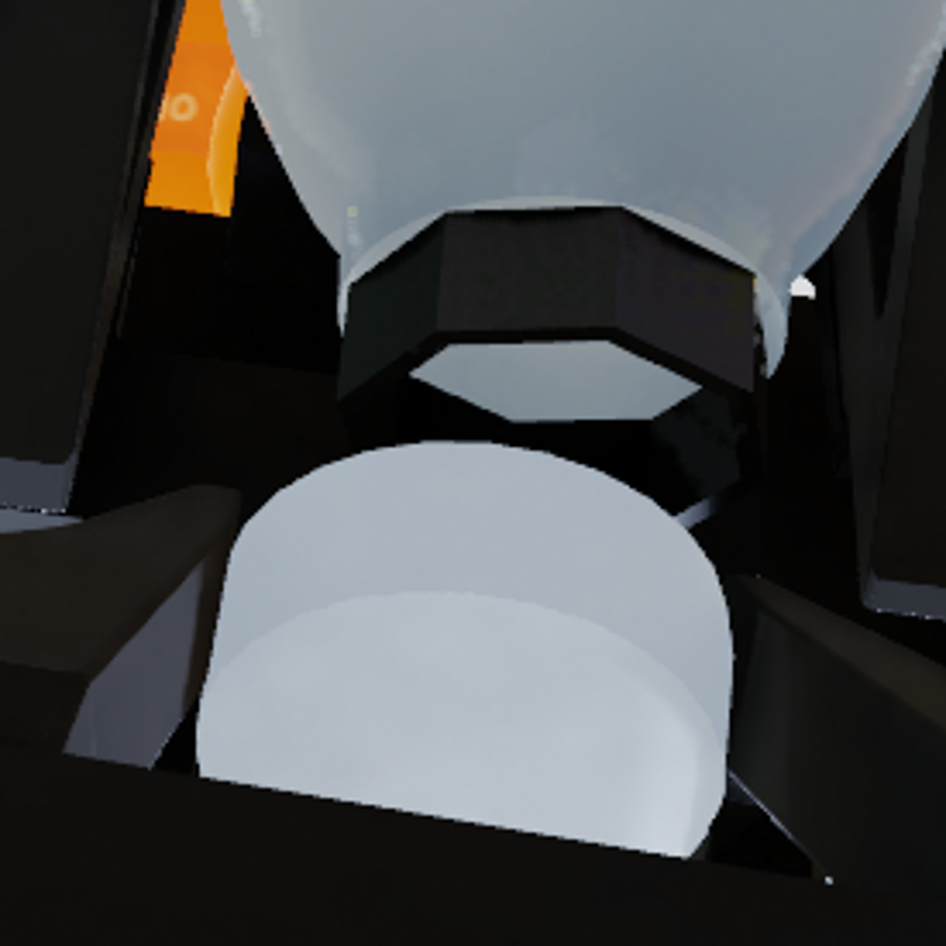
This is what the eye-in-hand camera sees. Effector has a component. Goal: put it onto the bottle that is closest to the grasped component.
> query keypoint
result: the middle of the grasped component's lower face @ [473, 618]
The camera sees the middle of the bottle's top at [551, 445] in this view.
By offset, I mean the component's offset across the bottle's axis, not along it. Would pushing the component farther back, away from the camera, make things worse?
Yes

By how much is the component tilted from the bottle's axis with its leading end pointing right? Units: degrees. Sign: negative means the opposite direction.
0

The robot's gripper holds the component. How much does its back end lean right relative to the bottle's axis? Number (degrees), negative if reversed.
0

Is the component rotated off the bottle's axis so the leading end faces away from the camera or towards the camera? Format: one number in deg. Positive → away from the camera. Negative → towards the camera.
13

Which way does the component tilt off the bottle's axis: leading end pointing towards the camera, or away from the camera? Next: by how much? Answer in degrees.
away, 13°

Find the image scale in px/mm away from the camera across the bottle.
9.2

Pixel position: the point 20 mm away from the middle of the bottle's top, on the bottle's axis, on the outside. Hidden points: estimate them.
[524, 767]

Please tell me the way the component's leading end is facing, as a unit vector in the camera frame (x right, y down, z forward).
[0.09, -0.68, 0.73]

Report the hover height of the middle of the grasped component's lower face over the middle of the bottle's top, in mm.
6 mm
